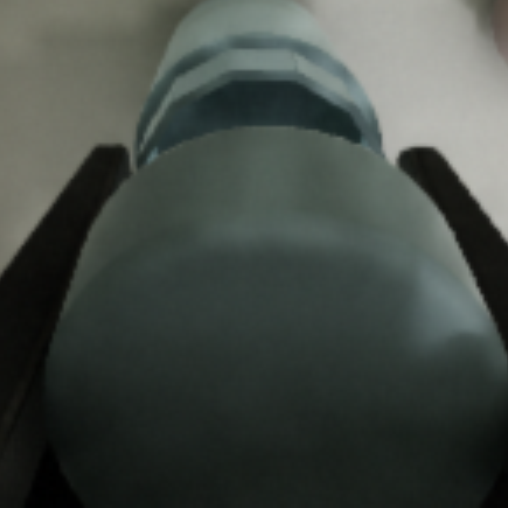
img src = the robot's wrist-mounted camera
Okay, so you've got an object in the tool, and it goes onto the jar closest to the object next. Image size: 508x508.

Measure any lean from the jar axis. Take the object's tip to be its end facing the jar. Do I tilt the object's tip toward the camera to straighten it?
No.
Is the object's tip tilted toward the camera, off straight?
Yes.
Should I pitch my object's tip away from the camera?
Yes.
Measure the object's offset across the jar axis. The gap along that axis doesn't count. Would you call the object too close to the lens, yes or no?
No
